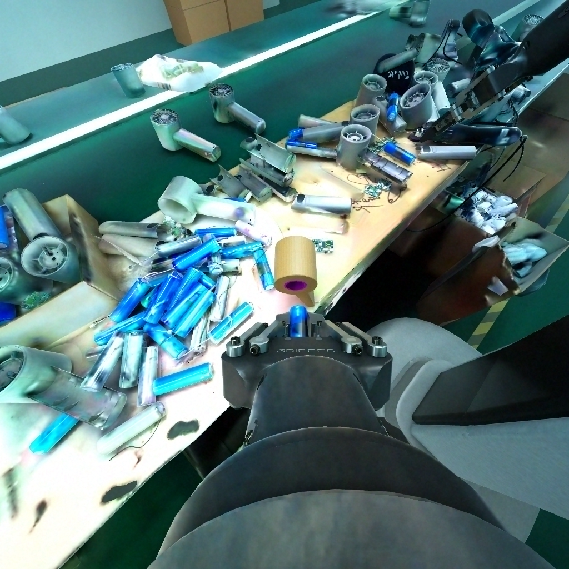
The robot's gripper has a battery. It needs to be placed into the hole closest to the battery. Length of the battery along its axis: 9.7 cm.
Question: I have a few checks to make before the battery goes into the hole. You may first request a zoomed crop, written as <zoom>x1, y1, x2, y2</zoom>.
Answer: <zoom>240, 270, 340, 370</zoom>
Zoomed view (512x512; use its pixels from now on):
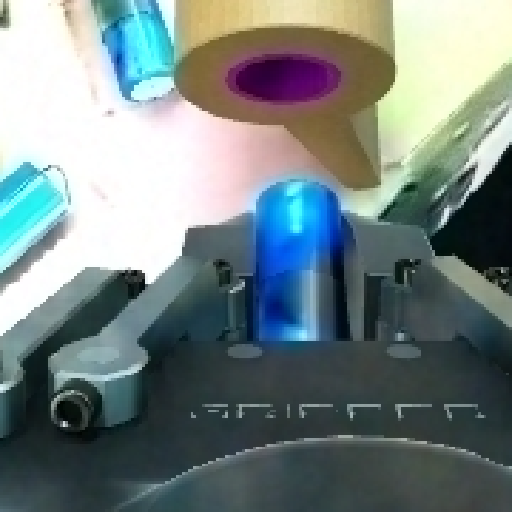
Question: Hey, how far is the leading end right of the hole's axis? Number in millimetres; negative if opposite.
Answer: 2.4
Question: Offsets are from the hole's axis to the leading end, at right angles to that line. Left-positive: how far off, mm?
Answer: -2.4 mm
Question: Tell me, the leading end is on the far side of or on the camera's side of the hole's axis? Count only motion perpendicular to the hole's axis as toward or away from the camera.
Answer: far side
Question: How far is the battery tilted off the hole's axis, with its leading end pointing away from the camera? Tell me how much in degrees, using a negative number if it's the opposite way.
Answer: 14.6
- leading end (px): [297, 202]
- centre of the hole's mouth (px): [283, 80]
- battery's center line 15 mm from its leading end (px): [299, 264]
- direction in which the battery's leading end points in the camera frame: [0.02, -0.75, 0.66]
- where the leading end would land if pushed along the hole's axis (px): [295, 87]
